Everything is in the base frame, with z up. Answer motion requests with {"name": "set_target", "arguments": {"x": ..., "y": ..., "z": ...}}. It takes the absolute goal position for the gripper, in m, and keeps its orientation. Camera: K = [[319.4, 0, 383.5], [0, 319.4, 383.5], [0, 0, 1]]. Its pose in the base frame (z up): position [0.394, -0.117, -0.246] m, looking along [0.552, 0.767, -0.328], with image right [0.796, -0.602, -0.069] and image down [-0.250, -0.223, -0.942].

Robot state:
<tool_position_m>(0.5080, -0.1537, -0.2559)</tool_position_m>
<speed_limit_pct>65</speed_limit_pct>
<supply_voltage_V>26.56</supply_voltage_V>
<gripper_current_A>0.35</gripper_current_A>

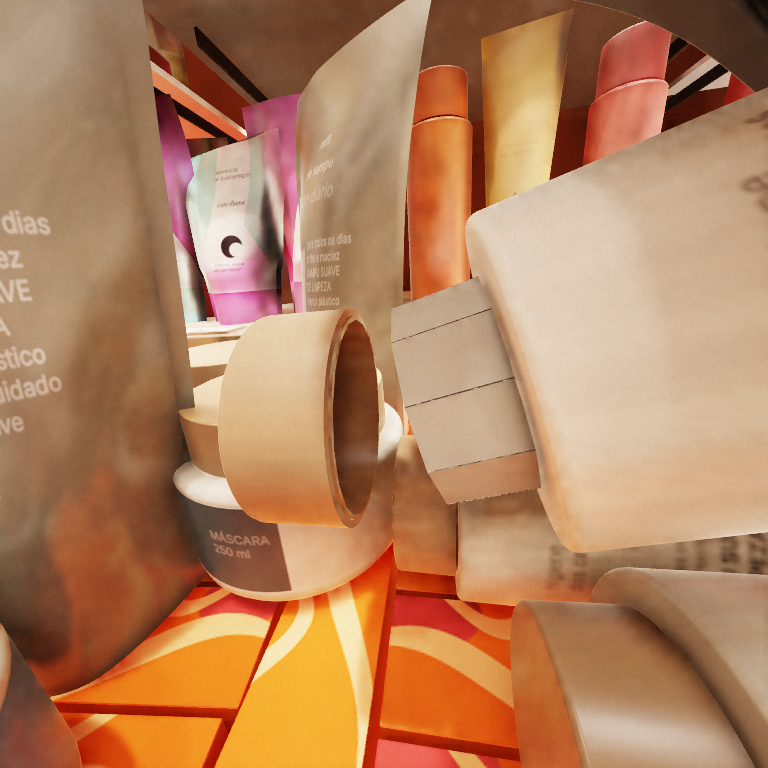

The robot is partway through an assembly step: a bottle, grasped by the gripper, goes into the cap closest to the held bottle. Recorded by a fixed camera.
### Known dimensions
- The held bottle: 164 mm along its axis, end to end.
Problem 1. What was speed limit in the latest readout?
65%
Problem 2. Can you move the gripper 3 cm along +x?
{"name": "set_target", "arguments": {"x": 0.5380, "y": -0.1537, "z": -0.2559}}
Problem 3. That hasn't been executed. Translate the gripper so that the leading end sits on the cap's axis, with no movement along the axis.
{"name": "set_target", "arguments": {"x": 0.5100, "y": -0.1518, "z": -0.2599}}
